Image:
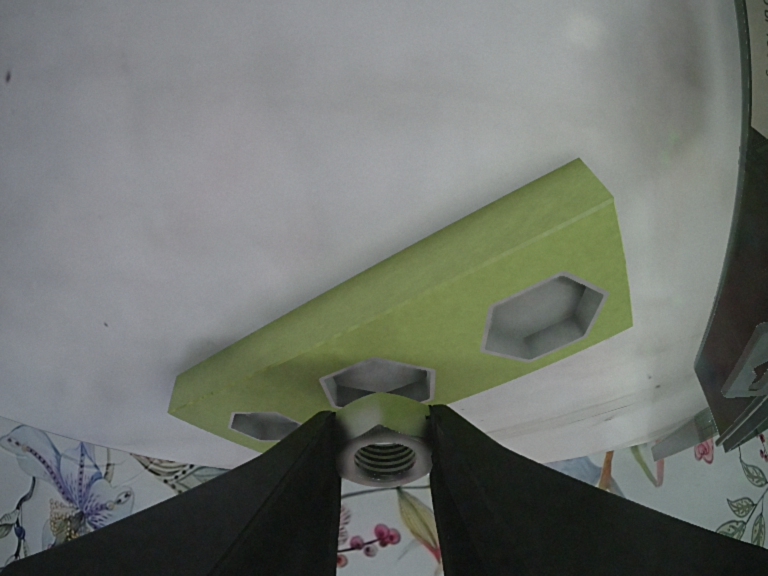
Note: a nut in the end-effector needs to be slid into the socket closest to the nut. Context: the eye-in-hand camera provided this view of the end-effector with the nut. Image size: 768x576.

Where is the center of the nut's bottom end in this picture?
(383, 424)

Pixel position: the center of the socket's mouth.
(379, 390)

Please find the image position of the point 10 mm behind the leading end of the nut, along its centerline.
(384, 457)

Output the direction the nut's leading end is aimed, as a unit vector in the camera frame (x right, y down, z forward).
[-0.03, -0.50, 0.87]

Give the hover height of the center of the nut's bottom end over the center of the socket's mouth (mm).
11.4

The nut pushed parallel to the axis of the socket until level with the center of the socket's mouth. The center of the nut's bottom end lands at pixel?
(380, 385)

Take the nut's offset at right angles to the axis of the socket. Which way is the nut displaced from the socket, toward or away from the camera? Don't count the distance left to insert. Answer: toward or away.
toward

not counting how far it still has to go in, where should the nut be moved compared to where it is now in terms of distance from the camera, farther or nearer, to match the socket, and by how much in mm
farther, 3.0 mm

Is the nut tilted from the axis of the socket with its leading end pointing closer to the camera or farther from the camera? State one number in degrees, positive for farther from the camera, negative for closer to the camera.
17

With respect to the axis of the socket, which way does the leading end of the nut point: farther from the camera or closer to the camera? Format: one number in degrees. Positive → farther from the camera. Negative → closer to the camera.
17

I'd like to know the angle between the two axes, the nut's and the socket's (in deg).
17
